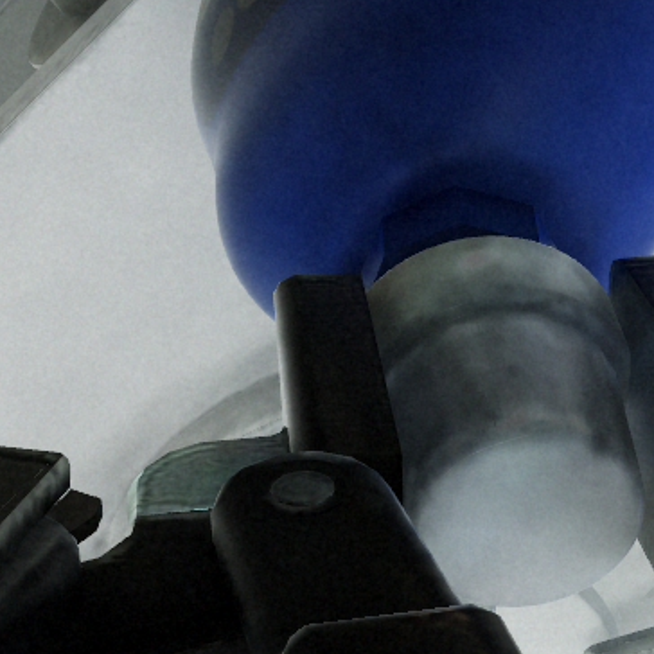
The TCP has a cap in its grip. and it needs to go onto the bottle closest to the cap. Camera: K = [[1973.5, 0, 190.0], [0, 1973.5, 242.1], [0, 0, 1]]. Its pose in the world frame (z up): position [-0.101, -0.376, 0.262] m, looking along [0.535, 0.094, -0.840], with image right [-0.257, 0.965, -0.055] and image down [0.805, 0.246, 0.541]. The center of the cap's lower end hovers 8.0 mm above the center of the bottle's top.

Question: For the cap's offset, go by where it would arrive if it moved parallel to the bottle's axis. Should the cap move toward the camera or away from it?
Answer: away

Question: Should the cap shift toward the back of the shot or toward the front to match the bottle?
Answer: Toward the back

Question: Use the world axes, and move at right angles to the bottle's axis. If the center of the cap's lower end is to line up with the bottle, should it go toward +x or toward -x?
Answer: +x

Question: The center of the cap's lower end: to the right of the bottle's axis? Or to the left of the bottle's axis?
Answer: right

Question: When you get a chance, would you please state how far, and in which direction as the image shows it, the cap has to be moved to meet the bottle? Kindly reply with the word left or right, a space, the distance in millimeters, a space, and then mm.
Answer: left 0.7 mm

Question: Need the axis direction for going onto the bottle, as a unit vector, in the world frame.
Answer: [0.00, 0.00, -1.00]

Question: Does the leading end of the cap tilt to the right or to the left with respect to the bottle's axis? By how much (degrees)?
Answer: 6° left

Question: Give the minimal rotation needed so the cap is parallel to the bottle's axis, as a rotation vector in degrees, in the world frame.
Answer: [6, 2, 0]

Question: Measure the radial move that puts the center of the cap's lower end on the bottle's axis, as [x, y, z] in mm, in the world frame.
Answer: [1.8, 0.1, 0.0]

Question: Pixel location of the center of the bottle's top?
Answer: (465, 314)

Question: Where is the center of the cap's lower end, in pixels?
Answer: (477, 349)

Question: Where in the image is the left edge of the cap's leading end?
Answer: (338, 372)

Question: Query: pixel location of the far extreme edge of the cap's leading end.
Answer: (488, 457)

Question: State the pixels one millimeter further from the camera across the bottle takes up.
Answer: 8.9

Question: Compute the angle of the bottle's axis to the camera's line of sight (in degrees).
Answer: 35

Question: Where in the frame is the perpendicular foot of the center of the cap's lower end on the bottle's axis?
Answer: (471, 365)

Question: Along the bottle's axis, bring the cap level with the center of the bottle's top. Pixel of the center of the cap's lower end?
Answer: (471, 298)
